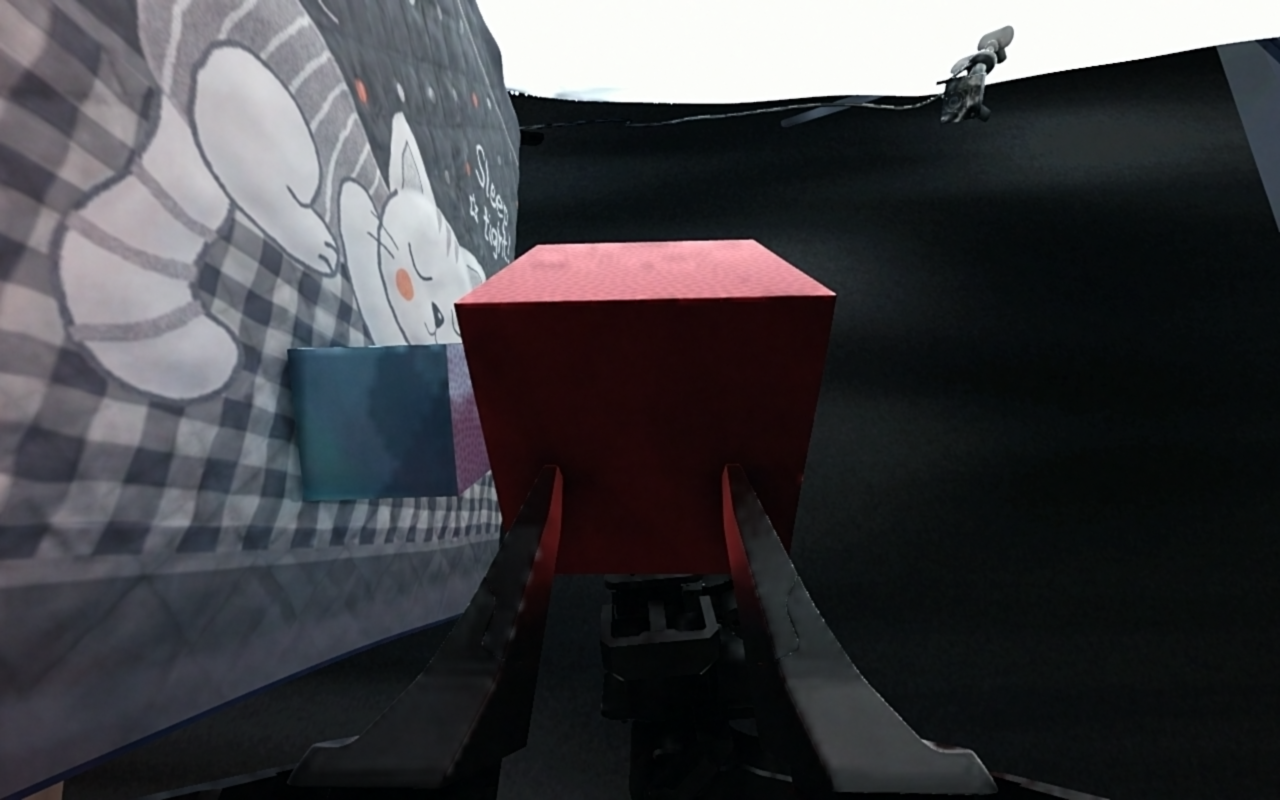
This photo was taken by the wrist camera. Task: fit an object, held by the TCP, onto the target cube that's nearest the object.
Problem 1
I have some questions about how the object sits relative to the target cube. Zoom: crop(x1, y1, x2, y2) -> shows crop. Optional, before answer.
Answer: crop(200, 30, 850, 680)
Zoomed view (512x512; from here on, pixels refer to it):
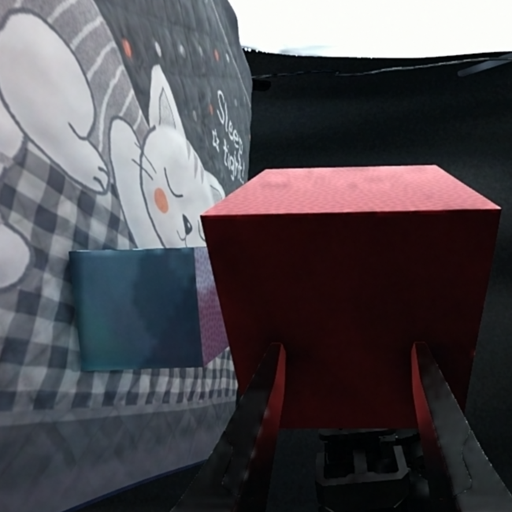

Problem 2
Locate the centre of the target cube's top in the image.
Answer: (220, 299)

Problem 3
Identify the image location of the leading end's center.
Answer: (256, 284)

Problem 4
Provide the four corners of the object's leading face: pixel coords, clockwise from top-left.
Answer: (198, 215), (265, 169), (283, 316), (246, 430)

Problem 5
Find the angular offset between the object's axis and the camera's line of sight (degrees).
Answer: 74 degrees

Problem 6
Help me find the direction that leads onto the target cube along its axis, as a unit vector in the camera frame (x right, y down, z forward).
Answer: [-1.00, 0.02, 0.01]

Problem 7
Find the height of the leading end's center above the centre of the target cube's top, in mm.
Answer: 24.8 mm

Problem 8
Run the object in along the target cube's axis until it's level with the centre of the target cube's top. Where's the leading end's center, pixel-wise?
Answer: (209, 285)

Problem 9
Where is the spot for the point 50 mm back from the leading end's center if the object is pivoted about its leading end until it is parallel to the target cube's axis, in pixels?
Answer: (352, 282)

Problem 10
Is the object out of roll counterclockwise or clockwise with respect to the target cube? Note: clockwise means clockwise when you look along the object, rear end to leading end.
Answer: Counterclockwise

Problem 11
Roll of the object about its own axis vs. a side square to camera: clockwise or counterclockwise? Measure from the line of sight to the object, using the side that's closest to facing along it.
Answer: Counterclockwise

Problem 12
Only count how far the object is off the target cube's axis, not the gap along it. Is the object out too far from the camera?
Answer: No

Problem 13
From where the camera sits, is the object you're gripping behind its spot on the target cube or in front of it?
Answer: In front

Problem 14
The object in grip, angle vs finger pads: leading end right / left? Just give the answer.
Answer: Left

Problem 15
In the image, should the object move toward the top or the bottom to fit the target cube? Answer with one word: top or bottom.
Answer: bottom

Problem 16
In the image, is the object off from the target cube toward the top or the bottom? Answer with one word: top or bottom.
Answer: top

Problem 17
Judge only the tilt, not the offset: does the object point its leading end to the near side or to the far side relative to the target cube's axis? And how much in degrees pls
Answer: Far side, 1 degree

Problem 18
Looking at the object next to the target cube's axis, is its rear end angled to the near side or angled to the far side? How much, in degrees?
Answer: Near side, 1 degree

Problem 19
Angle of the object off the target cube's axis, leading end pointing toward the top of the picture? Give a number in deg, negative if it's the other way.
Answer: 0
